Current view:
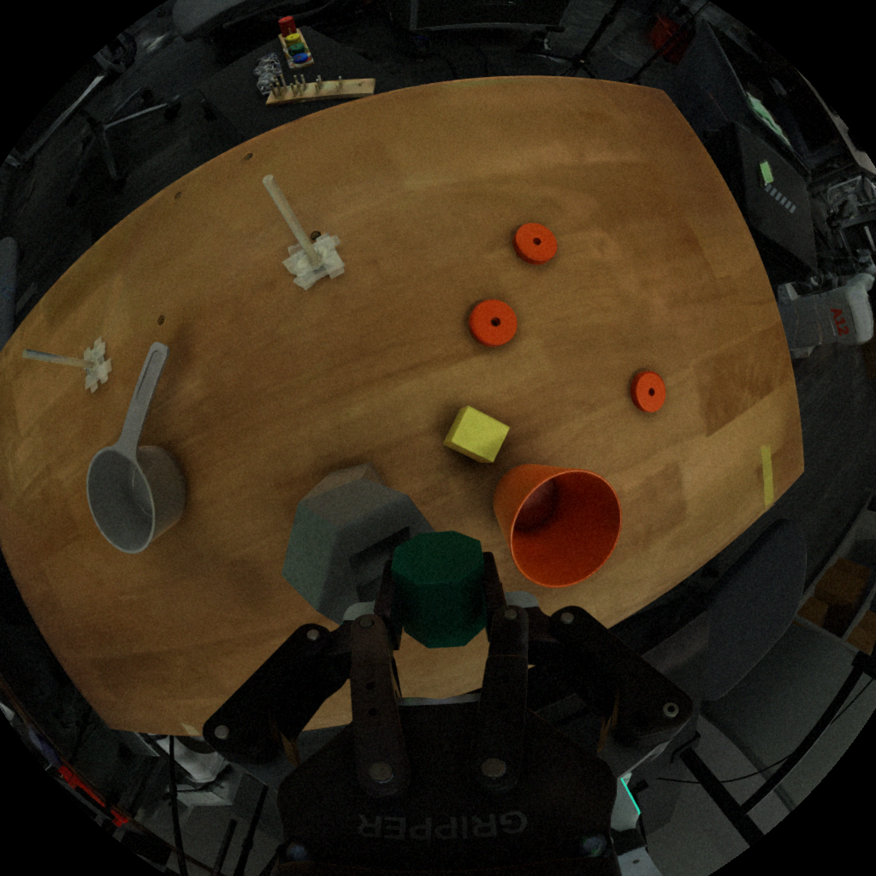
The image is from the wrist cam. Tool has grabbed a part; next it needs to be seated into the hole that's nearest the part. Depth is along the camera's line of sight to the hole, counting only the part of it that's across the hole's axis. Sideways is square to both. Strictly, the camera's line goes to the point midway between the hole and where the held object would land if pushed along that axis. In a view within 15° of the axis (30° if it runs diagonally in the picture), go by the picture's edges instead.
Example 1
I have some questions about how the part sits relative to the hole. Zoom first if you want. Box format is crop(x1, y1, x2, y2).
crop(300, 500, 500, 700)
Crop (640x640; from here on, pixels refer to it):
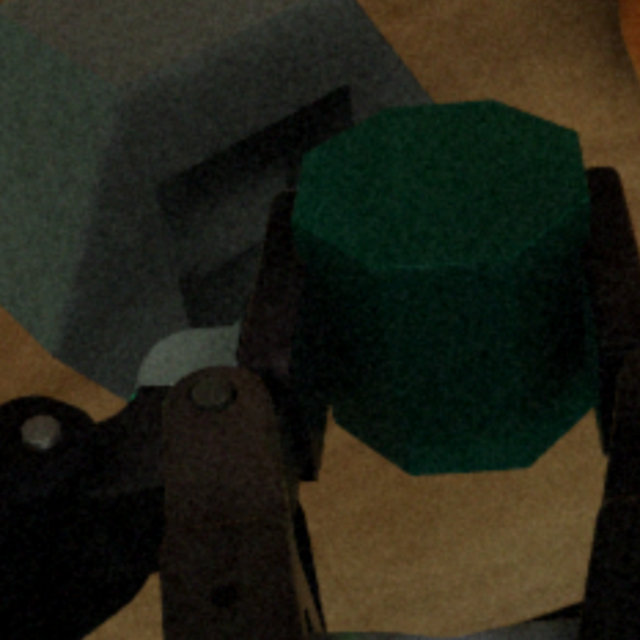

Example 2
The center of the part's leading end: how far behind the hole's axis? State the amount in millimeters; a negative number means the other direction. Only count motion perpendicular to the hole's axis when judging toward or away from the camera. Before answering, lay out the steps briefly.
Leading end at (362, 235), hole at (275, 232)
Gap along the axis ≈ 22.4 mm
Pushed straight in, it lands at (265, 181)
Its miss has a component of 34.4 px toward the viewer
Scale that way ≈ 4.21 px/mm
Offset = 34.4 / 4.21 = 8.2 mm
Final answer: -8.2

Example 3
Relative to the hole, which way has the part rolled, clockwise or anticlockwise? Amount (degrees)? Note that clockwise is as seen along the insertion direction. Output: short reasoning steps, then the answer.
Across its leading end, its midline runs from (314, 265) to (407, 206)
Matched to the hole, that would run from (314, 264) to (407, 207)
So it's rolled about 1° anticlockwise
Final answer: anticlockwise, 1 degree

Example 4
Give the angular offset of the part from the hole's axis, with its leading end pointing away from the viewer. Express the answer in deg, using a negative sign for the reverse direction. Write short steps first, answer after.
If it were straight, the part would be seen about 52° from end-on
It's seen about 50° from end-on
Its tail end leans 52 - 50 = 2° toward the viewer, so its leading end points away from the viewer
Final answer: +2
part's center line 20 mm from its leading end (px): (461, 288)
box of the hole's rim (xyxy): [154, 82, 373, 377]
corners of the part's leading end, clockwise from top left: (293, 157), (393, 101), (420, 299), (333, 358)
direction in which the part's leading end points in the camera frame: [-0.71, -0.12, 0.69]
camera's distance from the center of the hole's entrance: 19.2 cm
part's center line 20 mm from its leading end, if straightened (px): (464, 288)
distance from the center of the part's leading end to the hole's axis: 10.5 mm
